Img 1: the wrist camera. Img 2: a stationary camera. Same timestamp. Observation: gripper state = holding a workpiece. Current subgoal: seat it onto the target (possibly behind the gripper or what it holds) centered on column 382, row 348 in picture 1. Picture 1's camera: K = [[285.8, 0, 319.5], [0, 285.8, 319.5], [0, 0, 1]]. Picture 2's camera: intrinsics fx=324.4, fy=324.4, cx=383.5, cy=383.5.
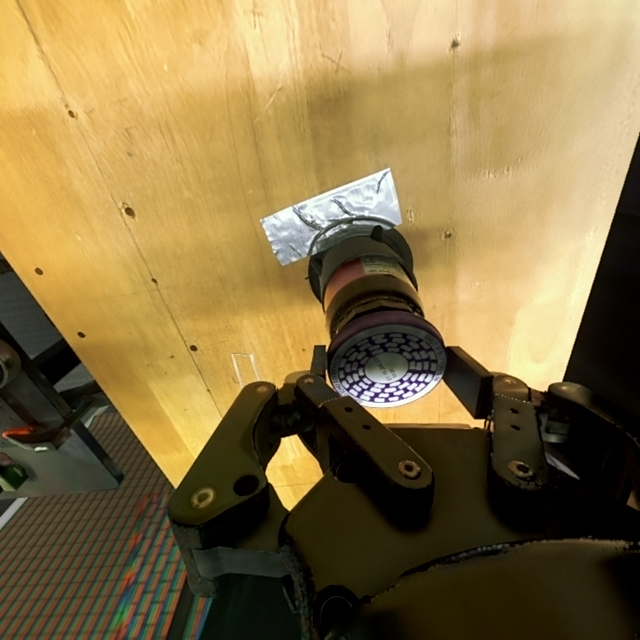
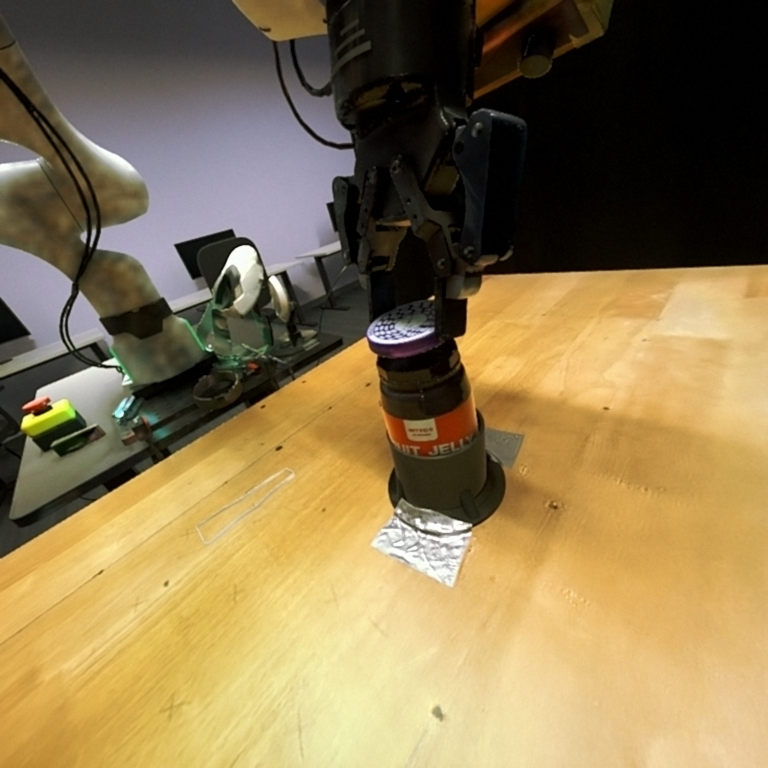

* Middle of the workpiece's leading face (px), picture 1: [384, 359]
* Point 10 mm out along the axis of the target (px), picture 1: [385, 358]
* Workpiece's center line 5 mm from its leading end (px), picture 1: [385, 365]
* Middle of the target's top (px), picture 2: [415, 351]
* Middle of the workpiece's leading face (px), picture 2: [413, 331]
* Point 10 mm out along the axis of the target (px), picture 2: [413, 339]
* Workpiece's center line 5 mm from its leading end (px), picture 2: [411, 325]
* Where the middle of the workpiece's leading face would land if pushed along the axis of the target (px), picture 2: [417, 349]
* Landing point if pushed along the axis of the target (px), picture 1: [379, 344]
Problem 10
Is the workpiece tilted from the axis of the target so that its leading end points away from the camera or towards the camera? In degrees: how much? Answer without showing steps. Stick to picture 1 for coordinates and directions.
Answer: Towards, 5 degrees
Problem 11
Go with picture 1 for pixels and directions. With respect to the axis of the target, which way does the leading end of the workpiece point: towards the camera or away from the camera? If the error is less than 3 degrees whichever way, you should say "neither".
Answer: Towards
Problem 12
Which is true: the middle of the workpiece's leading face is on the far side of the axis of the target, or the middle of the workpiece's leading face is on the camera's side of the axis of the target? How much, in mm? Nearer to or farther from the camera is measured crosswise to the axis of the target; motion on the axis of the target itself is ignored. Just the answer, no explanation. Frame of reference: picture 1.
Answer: Camera's side, 3 mm
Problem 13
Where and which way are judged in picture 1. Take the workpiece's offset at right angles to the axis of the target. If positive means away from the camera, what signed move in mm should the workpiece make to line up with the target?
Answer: +3 mm
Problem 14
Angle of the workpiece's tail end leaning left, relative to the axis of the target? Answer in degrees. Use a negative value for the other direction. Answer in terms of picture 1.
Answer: 1
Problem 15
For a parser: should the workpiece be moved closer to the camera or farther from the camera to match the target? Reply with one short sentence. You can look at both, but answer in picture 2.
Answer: It should be moved closer to the camera.
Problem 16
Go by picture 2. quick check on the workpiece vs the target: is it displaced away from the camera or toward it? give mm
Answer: away from the camera, 3 mm
